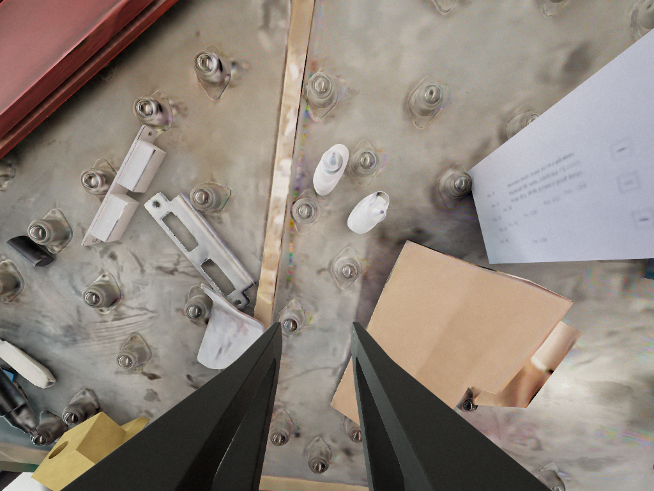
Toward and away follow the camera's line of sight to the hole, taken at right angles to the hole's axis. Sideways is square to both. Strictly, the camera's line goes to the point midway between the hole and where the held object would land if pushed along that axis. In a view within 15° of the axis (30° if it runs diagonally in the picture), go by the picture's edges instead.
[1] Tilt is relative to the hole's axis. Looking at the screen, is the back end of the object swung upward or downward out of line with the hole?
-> upward
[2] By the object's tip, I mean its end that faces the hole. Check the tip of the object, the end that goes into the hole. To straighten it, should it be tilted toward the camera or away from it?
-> Away from it
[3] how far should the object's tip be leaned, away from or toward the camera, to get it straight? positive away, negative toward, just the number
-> +13°
